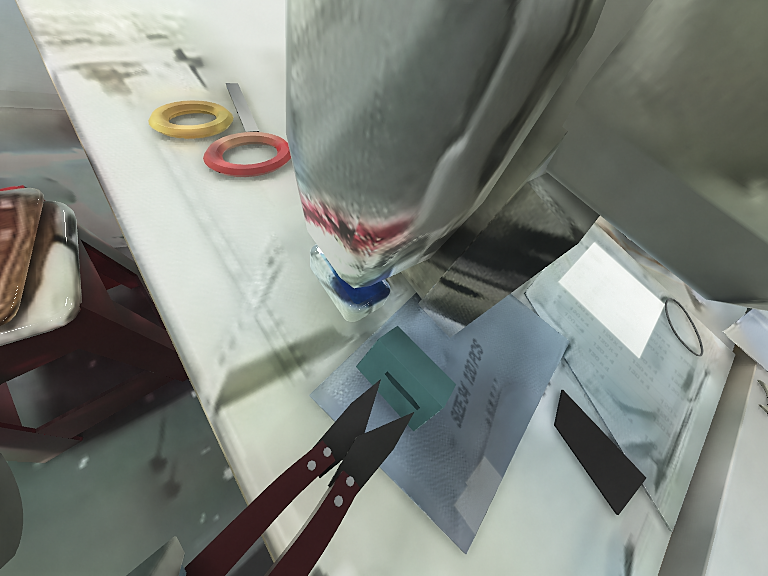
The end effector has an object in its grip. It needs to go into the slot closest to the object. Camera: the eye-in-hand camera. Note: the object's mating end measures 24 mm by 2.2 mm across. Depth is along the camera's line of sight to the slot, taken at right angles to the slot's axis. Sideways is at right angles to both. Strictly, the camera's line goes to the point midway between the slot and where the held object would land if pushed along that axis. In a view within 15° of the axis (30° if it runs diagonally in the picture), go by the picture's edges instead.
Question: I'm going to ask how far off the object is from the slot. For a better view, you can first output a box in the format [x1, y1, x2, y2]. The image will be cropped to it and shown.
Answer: [170, 230, 490, 550]
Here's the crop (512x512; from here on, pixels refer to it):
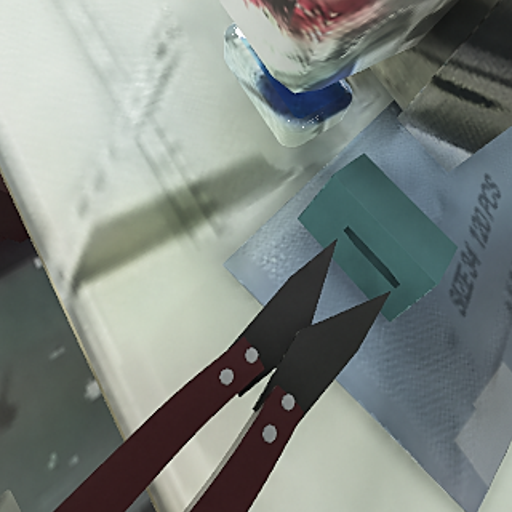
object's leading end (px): (362, 264)
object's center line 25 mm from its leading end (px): (315, 321)
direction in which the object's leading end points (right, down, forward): [0.54, -0.27, 0.80]
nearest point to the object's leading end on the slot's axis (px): (353, 278)
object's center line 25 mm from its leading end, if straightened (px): (318, 316)
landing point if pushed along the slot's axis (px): (380, 243)
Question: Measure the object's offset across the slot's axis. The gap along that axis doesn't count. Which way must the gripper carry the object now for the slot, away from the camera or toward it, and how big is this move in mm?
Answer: Away from the camera, 7 mm.
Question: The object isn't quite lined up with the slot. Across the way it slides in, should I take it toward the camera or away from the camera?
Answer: away
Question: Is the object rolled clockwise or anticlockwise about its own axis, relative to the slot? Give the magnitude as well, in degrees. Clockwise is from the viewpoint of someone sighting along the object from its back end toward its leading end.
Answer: 5° anticlockwise
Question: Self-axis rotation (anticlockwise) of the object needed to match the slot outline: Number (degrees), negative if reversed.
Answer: -5
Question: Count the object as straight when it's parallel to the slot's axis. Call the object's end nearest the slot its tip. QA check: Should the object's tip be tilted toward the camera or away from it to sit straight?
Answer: The tip should be tilted 5° away from the camera.
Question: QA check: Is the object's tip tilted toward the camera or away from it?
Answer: The tip is tilted 5° toward the camera.
